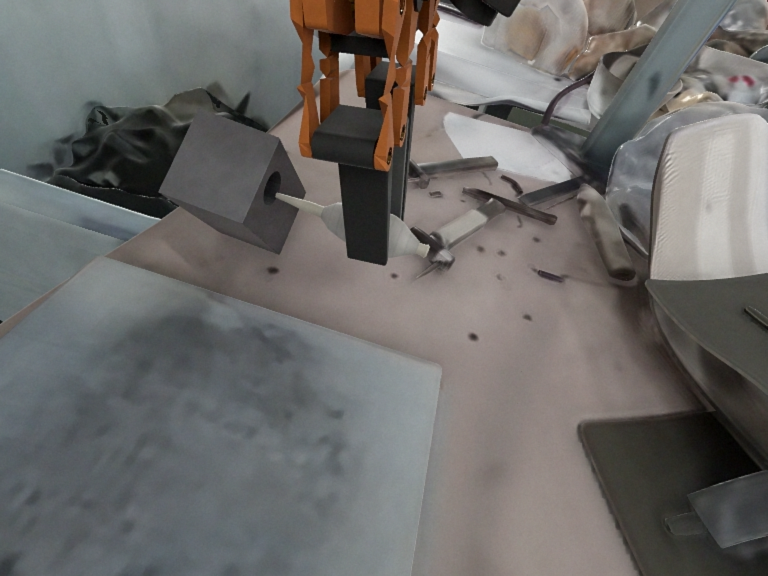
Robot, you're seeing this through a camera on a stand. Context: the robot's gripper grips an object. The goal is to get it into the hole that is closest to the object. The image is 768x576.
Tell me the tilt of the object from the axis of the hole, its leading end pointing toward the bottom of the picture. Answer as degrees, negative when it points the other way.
0
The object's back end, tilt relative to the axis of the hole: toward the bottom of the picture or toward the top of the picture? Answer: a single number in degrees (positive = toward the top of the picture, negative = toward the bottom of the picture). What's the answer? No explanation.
0
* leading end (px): [276, 195]
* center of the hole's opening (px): [272, 189]
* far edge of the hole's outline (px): [278, 191]
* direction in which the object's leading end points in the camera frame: [-0.93, -0.35, 0.02]
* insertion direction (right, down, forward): [-0.94, -0.35, 0.03]
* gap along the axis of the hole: 2.5 mm
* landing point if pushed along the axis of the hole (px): [272, 193]
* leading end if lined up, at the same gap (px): [276, 190]
